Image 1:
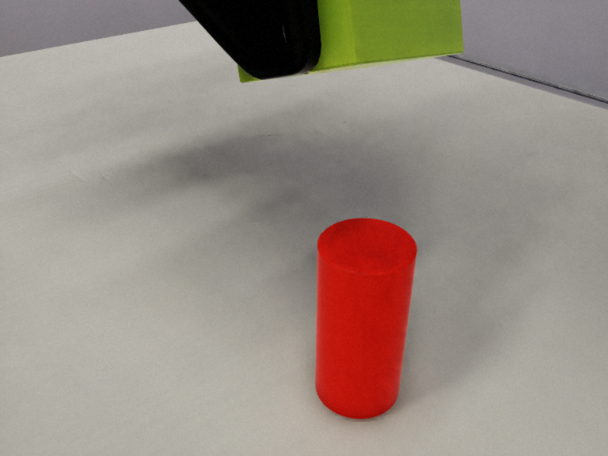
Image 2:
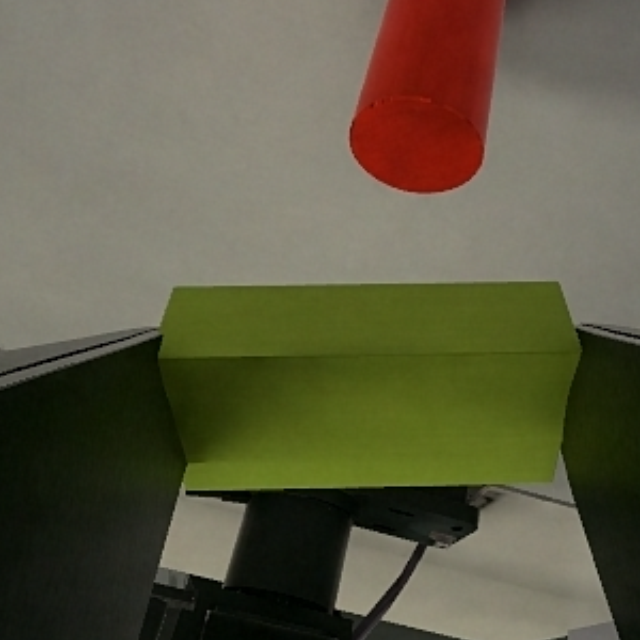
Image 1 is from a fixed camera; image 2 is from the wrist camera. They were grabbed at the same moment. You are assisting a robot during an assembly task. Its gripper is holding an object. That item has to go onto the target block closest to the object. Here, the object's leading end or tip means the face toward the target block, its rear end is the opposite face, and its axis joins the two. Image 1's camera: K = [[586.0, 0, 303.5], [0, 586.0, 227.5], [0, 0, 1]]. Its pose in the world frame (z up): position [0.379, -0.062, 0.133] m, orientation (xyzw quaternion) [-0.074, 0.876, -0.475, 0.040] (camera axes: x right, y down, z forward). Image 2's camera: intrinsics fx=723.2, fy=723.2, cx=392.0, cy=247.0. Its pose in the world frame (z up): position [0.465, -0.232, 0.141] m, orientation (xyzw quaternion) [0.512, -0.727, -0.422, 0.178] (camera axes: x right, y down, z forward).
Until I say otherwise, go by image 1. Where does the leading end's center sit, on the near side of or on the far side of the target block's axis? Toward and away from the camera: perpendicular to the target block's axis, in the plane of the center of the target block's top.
far side

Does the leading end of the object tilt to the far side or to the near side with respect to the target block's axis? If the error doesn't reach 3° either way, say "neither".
near side

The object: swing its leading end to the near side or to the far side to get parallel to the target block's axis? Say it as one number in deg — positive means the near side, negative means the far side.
-18

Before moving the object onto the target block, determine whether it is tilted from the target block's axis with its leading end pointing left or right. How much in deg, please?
right, 10°

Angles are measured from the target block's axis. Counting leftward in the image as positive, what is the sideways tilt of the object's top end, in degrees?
10°

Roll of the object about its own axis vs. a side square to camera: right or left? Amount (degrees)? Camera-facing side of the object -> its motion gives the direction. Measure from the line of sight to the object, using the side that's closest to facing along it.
left, 29°

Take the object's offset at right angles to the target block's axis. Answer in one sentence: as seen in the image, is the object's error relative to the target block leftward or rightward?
Its error is leftward.

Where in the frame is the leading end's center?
(363, 66)

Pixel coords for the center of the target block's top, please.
(366, 243)

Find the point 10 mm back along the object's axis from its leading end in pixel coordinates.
(357, 16)

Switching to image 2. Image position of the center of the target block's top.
(415, 149)

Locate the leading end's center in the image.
(368, 352)

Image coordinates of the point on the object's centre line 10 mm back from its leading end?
(368, 408)

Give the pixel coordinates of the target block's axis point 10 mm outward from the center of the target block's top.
(406, 191)

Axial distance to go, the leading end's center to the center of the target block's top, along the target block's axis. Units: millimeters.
43.3 mm

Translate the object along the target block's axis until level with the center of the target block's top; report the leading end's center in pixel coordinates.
(416, 134)

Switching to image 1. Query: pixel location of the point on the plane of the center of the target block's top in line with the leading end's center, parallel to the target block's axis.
(353, 238)

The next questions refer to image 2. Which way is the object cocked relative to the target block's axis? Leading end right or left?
left

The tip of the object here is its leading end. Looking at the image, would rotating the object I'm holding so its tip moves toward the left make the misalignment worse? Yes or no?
Yes
